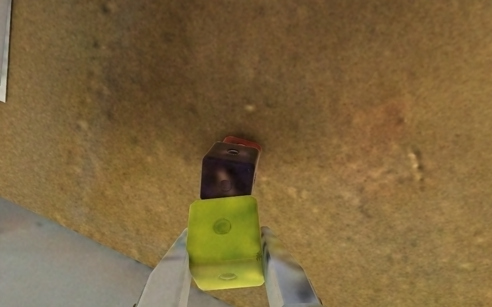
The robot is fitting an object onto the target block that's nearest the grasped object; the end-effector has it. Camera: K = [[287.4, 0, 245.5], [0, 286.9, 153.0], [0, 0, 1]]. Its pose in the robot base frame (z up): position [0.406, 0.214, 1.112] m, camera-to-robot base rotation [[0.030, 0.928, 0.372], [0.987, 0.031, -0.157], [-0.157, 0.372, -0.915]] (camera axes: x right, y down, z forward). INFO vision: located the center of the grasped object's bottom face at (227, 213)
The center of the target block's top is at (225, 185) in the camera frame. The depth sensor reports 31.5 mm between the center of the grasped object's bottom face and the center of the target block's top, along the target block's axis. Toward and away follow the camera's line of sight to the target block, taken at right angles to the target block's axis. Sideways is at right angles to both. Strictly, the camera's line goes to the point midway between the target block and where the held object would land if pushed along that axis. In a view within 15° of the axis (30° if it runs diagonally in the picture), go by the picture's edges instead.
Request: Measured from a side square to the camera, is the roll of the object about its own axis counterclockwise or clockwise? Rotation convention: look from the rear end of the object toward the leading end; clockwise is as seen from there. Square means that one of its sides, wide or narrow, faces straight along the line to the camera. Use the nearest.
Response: Counterclockwise

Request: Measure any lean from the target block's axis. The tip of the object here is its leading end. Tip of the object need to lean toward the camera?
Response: No

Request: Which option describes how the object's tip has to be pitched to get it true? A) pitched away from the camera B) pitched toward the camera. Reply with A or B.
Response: A

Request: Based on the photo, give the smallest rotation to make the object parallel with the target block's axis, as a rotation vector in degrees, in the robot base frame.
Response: [11, -24, 0]

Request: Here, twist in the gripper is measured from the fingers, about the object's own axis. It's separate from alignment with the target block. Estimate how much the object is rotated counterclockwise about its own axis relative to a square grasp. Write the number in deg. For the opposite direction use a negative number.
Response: 9

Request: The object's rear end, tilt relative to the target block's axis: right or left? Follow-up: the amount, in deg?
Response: 19 degrees right

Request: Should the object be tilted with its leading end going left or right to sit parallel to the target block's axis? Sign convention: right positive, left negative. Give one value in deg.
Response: 19

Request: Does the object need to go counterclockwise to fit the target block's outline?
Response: No

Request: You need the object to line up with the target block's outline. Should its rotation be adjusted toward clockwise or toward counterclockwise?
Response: It should be adjusted toward clockwise.

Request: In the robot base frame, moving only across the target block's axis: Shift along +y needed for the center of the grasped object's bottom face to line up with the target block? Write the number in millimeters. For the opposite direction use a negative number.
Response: -8.3

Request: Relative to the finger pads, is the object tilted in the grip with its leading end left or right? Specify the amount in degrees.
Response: 0 degrees

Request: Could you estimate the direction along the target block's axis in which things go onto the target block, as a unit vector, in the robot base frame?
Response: [0.00, 0.00, -1.00]
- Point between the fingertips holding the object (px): (227, 240)
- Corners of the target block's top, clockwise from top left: (202, 158), (253, 167), (247, 211), (199, 202)
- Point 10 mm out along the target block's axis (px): (221, 193)
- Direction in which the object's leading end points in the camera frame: [-0.05, -0.72, 0.70]
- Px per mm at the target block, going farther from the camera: 1.3
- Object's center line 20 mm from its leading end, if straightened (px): (218, 236)
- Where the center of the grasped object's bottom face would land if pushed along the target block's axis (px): (237, 187)
